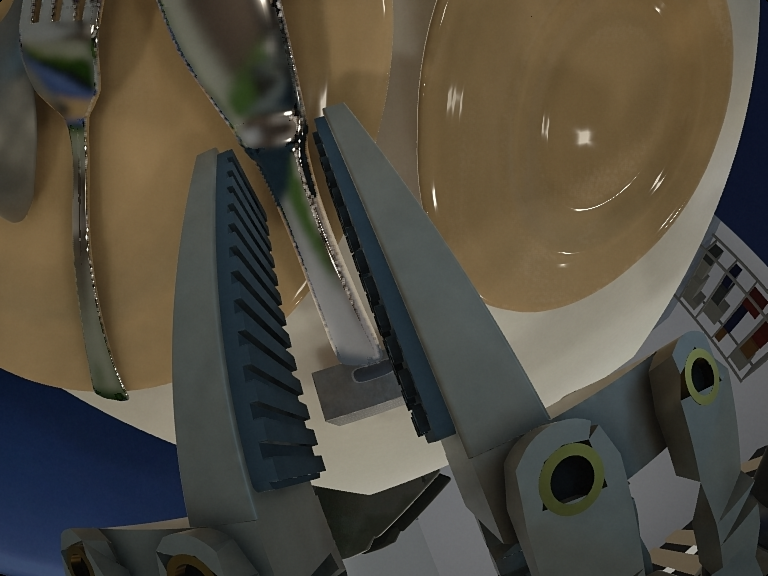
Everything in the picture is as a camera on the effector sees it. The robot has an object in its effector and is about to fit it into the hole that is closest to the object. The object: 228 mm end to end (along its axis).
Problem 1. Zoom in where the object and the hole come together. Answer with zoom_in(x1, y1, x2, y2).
zoom_in(280, 270, 420, 410)
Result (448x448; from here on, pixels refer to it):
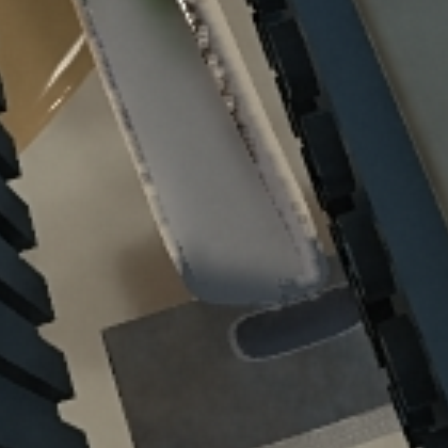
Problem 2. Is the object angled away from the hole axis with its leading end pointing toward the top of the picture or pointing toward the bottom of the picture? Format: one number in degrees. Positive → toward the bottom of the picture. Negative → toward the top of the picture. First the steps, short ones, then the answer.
Leading end at [265, 294]
50 mm back along its center line: [189, 115]
If it were straight, that would be at [215, 168]
The difference has a component of 55.0 px toward the top of the picture
At about 9.5 px/mm, that's 55.0 / 9.5 = 5.8 mm
Its back end leans asin(5.8 / 50) = 7° that way, so its leading end points toward the bottom of the picture
Answer: 7
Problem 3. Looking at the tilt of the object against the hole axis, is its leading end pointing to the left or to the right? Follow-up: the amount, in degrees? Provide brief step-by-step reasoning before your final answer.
Leading end at [265, 294]
50 mm back along its center line: [189, 115]
If it were straight, that would be at [215, 168]
The difference has a component of 29.5 px to the left
At about 10.12 px/mm, that's 29.5 / 10.12 = 2.9 mm
Its back end leans asin(2.9 / 50) = 3° that way, so its leading end points to the right
Answer: 3 degrees right
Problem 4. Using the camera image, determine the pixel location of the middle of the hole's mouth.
[300, 323]
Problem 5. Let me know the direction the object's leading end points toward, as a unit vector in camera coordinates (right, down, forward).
[0.09, 0.55, 0.83]
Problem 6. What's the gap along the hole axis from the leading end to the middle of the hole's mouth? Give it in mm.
Can't tell exactly when looking along the axis: about 8 to 26 mm. A look from the side would help.
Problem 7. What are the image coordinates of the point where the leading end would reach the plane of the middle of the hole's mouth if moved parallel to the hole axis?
[275, 321]
